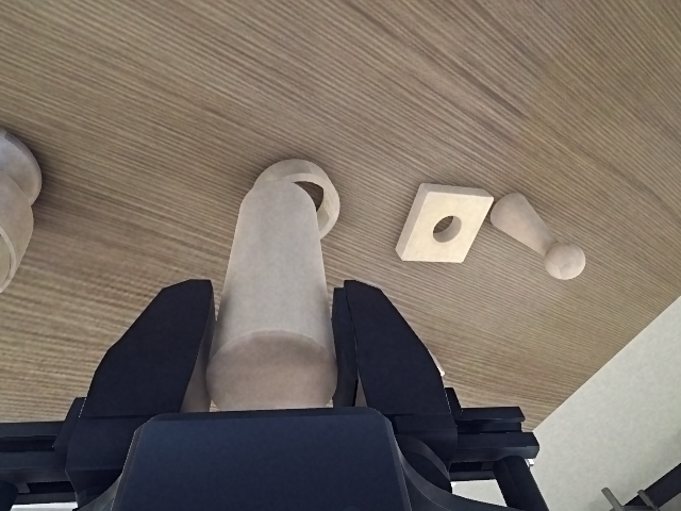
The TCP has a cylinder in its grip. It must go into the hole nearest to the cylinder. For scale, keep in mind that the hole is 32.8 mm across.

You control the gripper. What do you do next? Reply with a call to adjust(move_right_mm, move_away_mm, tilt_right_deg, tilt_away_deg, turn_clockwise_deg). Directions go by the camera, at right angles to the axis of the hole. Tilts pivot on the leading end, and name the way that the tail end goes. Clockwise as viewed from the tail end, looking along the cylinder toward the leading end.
adjust(8.5, 24.2, 9, 11, 0)
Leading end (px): (278, 215)
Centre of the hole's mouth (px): (299, 212)
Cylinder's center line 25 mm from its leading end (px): (277, 245)
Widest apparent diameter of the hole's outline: 69 px
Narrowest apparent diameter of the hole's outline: 58 px
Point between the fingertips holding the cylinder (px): (274, 312)
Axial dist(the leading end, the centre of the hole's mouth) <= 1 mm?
No
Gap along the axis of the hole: 32.3 mm
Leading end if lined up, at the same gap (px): (316, 251)
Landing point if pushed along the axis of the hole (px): (264, 177)
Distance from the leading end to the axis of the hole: 25.6 mm
